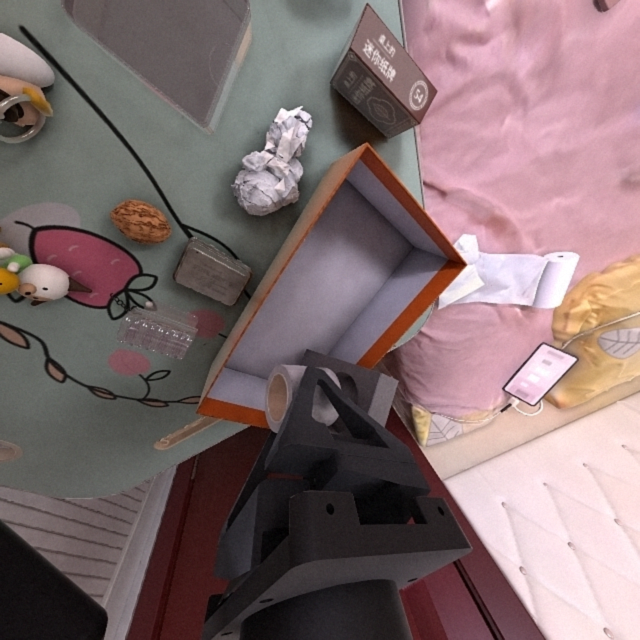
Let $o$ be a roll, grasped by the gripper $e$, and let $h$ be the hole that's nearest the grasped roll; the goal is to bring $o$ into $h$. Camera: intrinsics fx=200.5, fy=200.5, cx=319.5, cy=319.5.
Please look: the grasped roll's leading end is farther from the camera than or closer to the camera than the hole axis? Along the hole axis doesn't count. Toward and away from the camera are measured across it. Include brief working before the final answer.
Leading end at (324, 395), hole at (336, 400)
Gap along the axis ≈ 16.8 mm
Pushed straight in, it lands at (338, 400)
Its miss has a component of 2.3 px closer to the camera
Scale that way ≈ 0.76 px/mm
Offset = 2.3 / 0.76 = 3.0 mm
Final answer: closer
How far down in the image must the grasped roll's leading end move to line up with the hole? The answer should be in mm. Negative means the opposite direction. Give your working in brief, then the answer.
Leading end at (324, 395), hole at (336, 400)
Gap along the axis ≈ 16.8 mm
Pushed straight in, it lands at (338, 400)
Its miss has a component of 1.3 px up in the image
Scale that way ≈ 1.2 px/mm
Offset = 1.3 / 1.2 = 1.1 mm
Final answer: 1.1
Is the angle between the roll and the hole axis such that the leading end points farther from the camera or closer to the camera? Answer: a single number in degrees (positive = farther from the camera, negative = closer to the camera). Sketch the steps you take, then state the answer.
Leading end at (324, 395)
30 mm back along its center line: (292, 396)
If it were straight, that would be at (294, 386)
The difference has a component of 0.5 px closer to the camera
At about 0.64 px/mm, that's 0.5 / 0.64 = 0.8 mm
Its tail end leans asin(0.8 / 30) = 2° that way, so its leading end points farther from the camera
Final answer: 2
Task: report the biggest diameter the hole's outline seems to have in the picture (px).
62 px
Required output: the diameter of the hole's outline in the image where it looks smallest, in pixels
39 px
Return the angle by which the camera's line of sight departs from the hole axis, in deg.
49°
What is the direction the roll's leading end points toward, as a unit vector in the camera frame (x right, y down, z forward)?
[0.80, 0.19, 0.56]
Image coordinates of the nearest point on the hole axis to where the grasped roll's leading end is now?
(321, 396)
